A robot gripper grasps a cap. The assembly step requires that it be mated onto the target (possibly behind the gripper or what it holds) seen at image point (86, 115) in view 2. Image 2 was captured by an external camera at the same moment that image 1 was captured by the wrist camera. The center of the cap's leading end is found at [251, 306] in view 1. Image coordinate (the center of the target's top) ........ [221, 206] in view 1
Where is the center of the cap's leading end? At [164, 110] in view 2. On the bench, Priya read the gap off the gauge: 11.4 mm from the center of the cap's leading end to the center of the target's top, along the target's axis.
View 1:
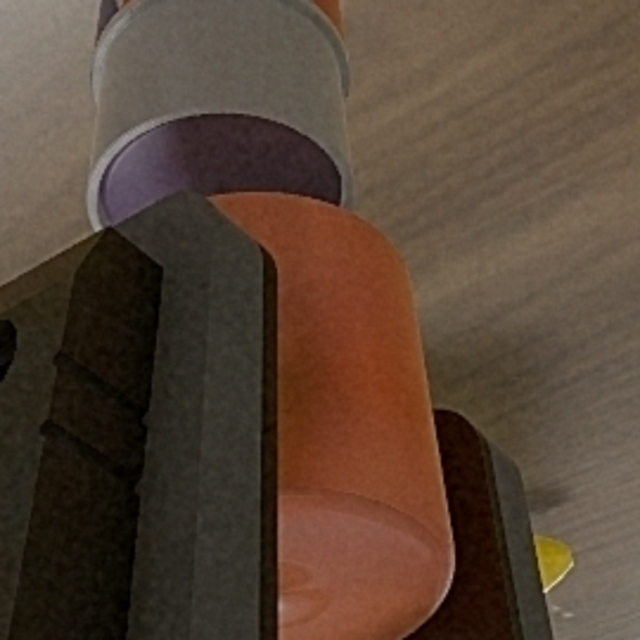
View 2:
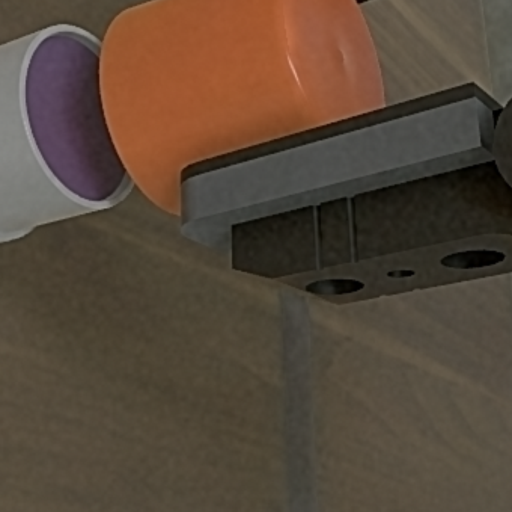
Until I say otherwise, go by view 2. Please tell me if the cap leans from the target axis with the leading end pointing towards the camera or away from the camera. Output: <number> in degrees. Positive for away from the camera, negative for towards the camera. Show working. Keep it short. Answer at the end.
Leading end at [164, 110]
20 mm back along its center line: [303, 67]
If it were straight, that would be at [301, 69]
The difference has a component of 2.5 px away from the camera
At about 3.67 px/mm, that's 2.5 / 3.67 = 0.7 mm
Its tail end leans asin(0.7 / 20) = 2° that way, so its leading end points towards the camera
So: -2
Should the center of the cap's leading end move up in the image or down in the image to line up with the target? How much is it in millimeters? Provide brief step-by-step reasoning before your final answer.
Leading end at [164, 110], target at [86, 115]
Gap along the axis ≈ 11.4 mm
Pushed straight on, it lands at [95, 131]
Its miss has a component of 18.4 px down in the image
Scale that way ≈ 7.62 px/mm
Offset = 18.4 / 7.62 = 2.4 mm
So: Up, 2.4 mm
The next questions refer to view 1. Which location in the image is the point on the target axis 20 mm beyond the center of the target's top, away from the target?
[222, 393]
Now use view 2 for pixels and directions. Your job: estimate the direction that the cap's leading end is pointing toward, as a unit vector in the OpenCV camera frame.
[-0.84, 0.24, 0.48]
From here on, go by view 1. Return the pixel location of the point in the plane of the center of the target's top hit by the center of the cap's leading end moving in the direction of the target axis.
[248, 207]
